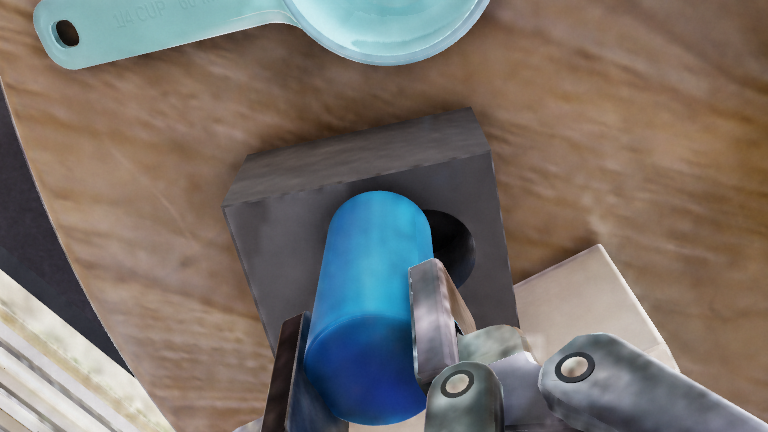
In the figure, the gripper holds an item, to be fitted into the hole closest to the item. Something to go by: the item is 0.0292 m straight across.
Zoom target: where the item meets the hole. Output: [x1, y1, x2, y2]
[240, 130, 540, 430]
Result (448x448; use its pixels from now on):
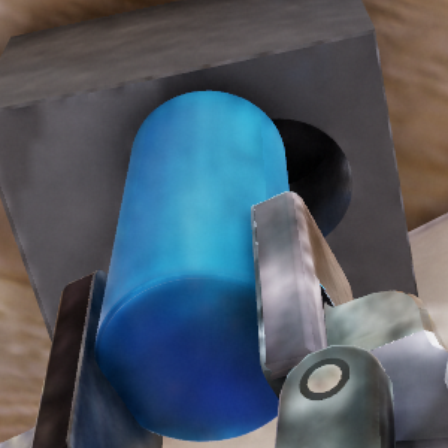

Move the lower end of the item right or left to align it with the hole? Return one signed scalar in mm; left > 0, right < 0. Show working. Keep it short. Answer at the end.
Leading end at [208, 159], hole at [276, 188]
Gap along the axis ≈ 2.1 mm
Pushed straight in, it lands at [208, 154]
Its miss has a component of 65.1 px left
Scale that way ≈ 5.17 px/mm
Offset = 65.1 / 5.17 = 12.6 mm
Final answer: -12.6

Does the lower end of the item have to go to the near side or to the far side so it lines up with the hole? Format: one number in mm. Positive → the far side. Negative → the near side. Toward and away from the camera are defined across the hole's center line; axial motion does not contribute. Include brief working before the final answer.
Leading end at [208, 159], hole at [276, 188]
Gap along the axis ≈ 2.1 mm
Pushed straight in, it lands at [208, 154]
Its miss has a component of 38.7 px to the near side
Scale that way ≈ 4.6 px/mm
Offset = 38.7 / 4.6 = 8.4 mm
Final answer: 8.4

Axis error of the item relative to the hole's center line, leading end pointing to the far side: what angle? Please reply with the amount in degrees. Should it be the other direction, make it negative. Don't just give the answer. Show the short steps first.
If it were straight, the item would be seen about 27° from end-on
It's seen about 28° from end-on
Its tail end leans 28 - 27 = 1° to the far side, so its leading end points to the near side
Final answer: -1

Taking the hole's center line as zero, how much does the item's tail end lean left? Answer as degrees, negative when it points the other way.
1
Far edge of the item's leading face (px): [214, 225]
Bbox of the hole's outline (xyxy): [199, 118, 352, 253]
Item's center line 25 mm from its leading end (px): [205, 228]
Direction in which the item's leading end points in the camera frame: [0.01, -0.44, 0.90]
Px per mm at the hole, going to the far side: 4.5
